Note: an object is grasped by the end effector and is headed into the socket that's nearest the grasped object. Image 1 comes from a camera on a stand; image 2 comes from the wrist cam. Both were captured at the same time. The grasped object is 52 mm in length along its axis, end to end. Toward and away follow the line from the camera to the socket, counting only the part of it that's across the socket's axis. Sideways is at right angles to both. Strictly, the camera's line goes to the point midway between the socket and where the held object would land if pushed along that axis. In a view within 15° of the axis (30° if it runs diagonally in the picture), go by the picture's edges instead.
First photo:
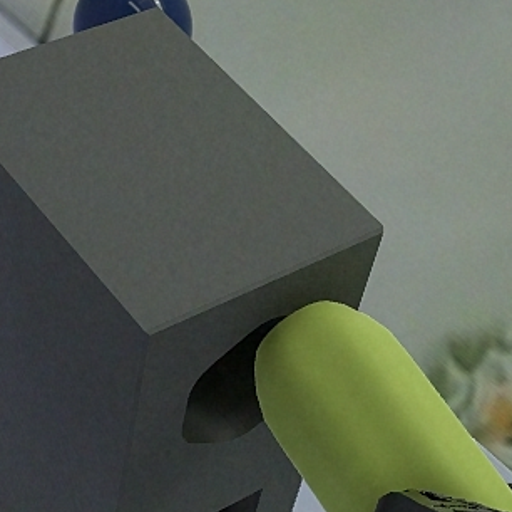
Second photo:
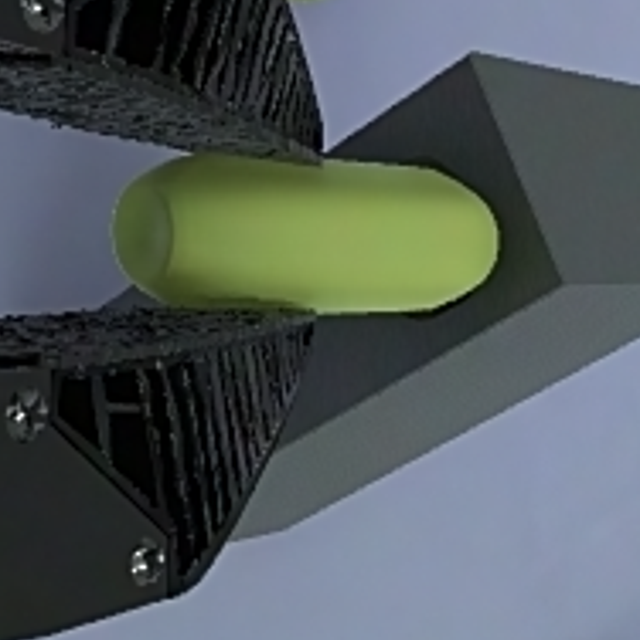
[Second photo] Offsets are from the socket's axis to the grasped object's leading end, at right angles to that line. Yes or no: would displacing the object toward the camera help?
No

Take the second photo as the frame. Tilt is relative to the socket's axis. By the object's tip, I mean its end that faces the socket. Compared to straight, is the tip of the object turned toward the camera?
Yes
